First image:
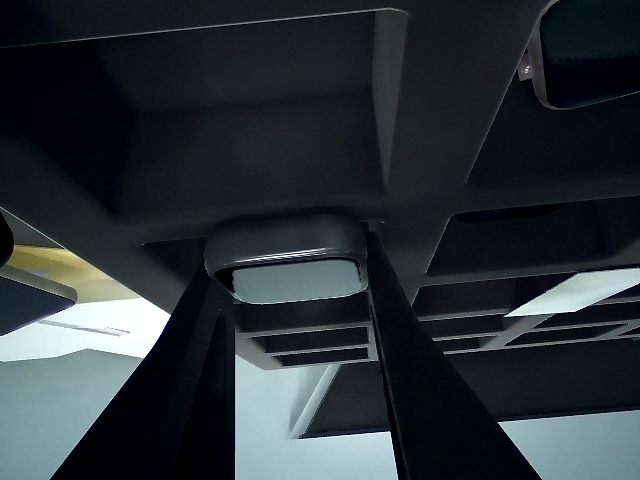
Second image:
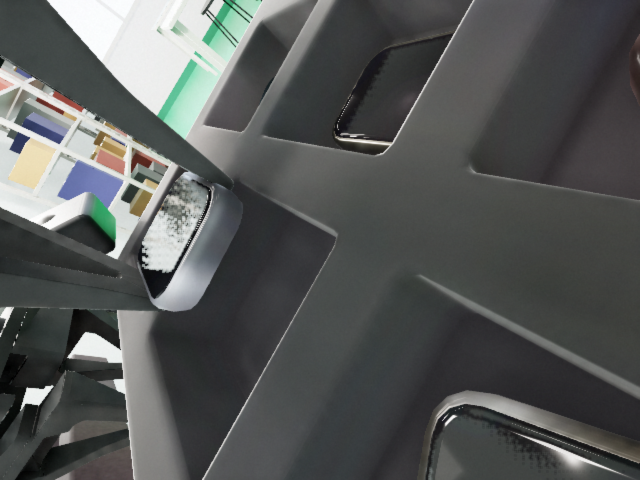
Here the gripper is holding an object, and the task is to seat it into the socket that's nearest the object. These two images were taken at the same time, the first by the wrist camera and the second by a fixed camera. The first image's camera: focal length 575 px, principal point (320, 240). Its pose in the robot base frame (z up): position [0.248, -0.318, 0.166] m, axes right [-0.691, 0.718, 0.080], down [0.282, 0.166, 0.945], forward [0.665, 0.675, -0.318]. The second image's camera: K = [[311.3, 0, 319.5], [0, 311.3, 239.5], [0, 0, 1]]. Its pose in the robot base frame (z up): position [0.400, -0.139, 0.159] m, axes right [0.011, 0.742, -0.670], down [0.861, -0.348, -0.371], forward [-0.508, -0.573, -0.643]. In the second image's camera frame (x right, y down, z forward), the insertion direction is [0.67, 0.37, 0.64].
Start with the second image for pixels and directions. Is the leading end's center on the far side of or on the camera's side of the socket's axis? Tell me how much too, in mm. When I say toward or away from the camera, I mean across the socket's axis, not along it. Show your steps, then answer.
The second image: leading end at (203, 242), socket at (217, 296)
The first image: leading end at (291, 240), socket at (276, 265)
Let g be the gap along the axis, d the offset away from the second image's camera, and s the offset downward in the second image
s ≈ -13.5 mm
In the second image it looks 10.0 mm out along the axis: 0.89 g + 0.46 d + 0.04 s = 10.0
In the first image it looks -6.1 mm out along the axis: 0.96 g - 0.26 d + 0.11 s = -6.1
Solving: g = 0.9 mm, d = 21.1 mm
Final answer: Far side, 21.1 mm
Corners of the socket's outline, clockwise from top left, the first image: (137, 244), (384, 221), (376, 281), (199, 297)
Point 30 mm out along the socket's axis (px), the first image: (282, 369)
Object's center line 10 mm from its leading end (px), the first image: (294, 279)
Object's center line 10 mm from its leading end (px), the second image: (173, 230)
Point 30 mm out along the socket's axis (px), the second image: (88, 259)
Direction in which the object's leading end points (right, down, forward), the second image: [0.67, 0.36, 0.65]
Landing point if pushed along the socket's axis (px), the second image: (206, 243)
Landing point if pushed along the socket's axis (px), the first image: (291, 237)

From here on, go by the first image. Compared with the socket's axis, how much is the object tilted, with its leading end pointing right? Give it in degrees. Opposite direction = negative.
0
